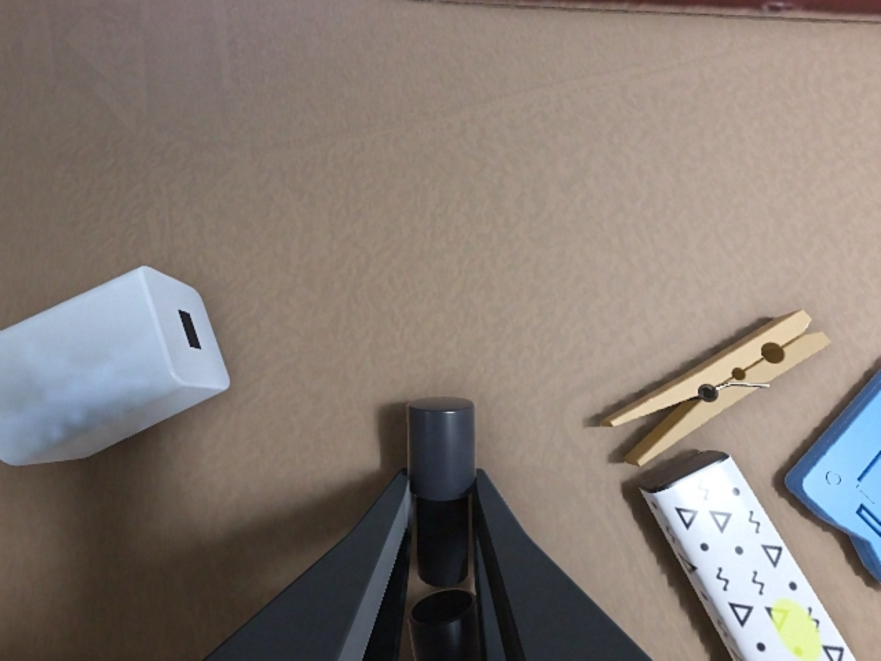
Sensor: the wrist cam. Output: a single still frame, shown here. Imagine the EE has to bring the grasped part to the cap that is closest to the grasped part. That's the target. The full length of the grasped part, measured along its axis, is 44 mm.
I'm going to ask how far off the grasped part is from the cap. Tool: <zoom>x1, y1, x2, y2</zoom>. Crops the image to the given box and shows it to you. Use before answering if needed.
<zoom>290, 340, 590, 640</zoom>
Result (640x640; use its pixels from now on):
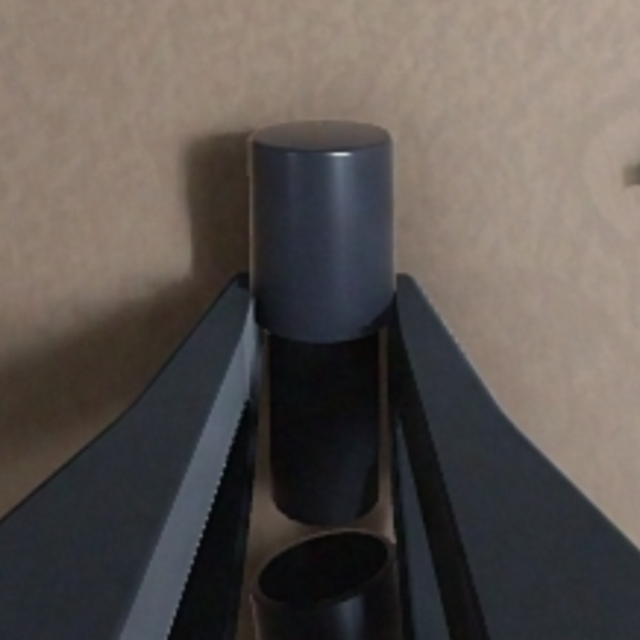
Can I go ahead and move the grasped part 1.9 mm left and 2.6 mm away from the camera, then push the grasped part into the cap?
Not yet. That move goes the wrong way. Tilt the grasped part's back end 9.4° left and 15.3° away from the camera, pivoting on its leading end. Move the grasped part 1.9 mm left and 2.6 mm towards the camera. Then push it straight in.
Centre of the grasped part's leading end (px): (325, 488)
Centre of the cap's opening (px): (323, 565)
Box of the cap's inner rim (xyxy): [258, 532, 388, 603]
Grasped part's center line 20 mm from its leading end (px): (323, 326)
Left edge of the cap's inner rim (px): (257, 582)
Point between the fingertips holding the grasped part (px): (324, 310)
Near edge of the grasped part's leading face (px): (330, 527)
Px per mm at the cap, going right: 8.6
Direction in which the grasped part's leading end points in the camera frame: [0.01, 1.00, 0.02]
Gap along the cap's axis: 6.9 mm
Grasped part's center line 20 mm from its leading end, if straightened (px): (294, 316)
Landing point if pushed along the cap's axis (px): (336, 551)
